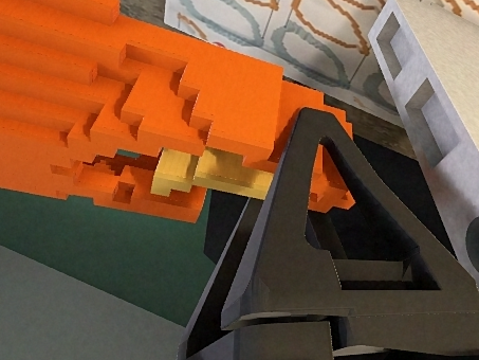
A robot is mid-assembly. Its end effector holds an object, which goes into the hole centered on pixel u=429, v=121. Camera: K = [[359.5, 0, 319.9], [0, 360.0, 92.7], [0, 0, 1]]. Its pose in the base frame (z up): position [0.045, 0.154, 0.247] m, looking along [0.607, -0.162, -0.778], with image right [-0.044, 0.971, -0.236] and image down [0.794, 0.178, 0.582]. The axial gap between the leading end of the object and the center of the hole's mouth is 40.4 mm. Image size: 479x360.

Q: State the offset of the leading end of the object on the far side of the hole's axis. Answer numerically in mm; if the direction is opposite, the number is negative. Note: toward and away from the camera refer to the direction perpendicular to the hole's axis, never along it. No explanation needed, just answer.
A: -0.6

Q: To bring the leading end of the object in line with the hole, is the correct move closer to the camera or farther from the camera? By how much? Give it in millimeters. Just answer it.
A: Farther, 0.6 mm
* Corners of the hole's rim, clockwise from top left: (427, 77), (460, 141), (431, 170), (404, 106)

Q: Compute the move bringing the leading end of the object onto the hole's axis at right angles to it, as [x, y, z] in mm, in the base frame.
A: [-16.9, -1.9, -16.7]

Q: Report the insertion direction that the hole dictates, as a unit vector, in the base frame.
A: [0.31, 0.86, -0.41]

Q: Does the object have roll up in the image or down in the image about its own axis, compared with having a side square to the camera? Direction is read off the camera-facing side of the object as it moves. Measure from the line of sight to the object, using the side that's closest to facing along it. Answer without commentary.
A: Up

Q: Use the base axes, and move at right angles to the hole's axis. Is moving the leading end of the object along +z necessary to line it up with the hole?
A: No

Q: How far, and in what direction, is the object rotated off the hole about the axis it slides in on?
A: 4 degrees clockwise

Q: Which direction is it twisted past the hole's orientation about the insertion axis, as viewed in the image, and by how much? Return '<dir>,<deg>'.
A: clockwise,4

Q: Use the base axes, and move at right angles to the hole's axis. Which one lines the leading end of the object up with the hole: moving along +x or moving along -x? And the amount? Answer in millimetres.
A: -x, 16.9 mm

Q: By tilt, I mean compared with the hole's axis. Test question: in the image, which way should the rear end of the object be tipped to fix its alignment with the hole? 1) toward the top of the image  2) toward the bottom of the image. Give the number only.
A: 2

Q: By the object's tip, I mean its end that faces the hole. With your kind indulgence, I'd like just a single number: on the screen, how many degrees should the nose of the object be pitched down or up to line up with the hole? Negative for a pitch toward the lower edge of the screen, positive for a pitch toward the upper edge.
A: +8°
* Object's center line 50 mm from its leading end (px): (239, 134)
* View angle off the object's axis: 66°
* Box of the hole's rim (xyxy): [404, 77, 460, 170]

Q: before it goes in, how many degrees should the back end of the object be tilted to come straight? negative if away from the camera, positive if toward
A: +4°
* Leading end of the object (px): (350, 163)

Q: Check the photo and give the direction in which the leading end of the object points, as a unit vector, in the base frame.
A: [0.36, 0.90, -0.27]
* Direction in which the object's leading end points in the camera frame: [0.92, 0.29, 0.28]
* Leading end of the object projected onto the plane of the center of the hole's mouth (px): (425, 171)
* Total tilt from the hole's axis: 9°
